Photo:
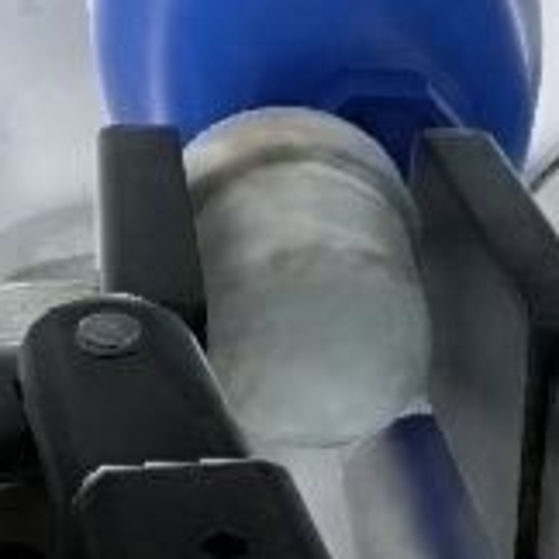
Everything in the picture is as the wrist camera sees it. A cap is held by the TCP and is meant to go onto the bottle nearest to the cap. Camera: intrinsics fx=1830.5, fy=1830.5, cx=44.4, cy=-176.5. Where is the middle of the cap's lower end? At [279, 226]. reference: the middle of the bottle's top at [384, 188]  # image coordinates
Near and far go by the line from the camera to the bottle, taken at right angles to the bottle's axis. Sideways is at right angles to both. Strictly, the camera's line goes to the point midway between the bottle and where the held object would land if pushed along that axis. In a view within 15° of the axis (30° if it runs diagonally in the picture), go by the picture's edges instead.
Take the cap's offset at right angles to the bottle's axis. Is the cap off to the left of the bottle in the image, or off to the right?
It's off to the left.
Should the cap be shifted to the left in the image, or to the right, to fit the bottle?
It should be shifted to the right.
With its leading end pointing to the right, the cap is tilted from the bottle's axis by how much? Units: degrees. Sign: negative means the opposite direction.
0
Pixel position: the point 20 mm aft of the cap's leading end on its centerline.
[311, 328]
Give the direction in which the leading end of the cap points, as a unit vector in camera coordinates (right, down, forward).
[-0.01, -0.22, 0.98]
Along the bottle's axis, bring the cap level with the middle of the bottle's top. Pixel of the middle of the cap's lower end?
[276, 216]
